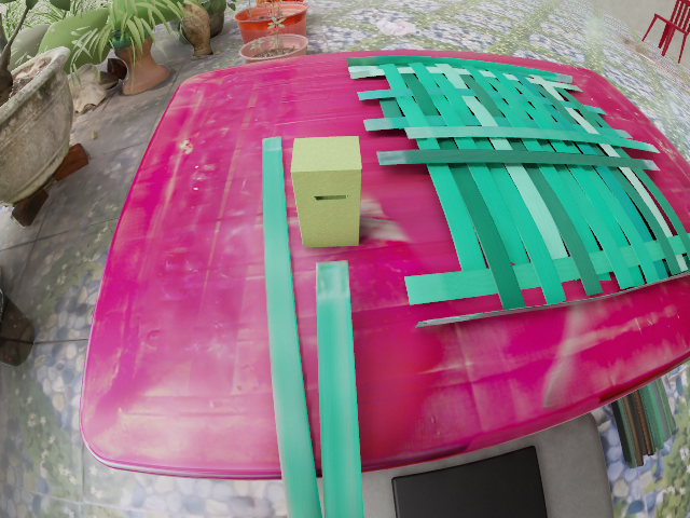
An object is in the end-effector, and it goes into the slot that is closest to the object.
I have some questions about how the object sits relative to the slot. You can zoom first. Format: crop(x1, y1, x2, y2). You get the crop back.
crop(210, 130, 440, 360)
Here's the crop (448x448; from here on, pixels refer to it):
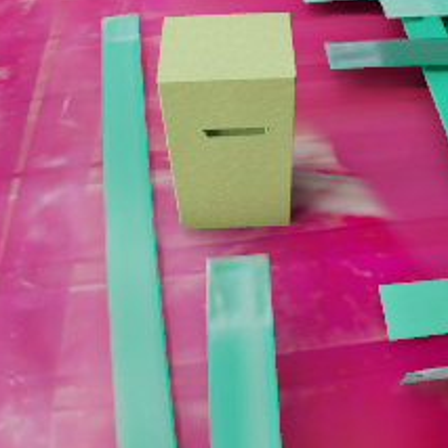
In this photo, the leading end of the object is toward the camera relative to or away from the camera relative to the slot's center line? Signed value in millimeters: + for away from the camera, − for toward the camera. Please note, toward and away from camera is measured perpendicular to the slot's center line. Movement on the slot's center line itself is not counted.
14.1
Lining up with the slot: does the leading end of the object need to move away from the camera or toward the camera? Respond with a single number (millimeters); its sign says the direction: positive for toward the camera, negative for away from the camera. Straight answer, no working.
14.1
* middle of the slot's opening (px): (236, 132)
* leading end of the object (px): (237, 254)
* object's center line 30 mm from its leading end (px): (241, 367)
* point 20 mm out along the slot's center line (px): (237, 191)
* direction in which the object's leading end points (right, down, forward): [-0.05, -0.86, 0.51]
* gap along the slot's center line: 29.0 mm
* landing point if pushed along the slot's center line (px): (235, 168)
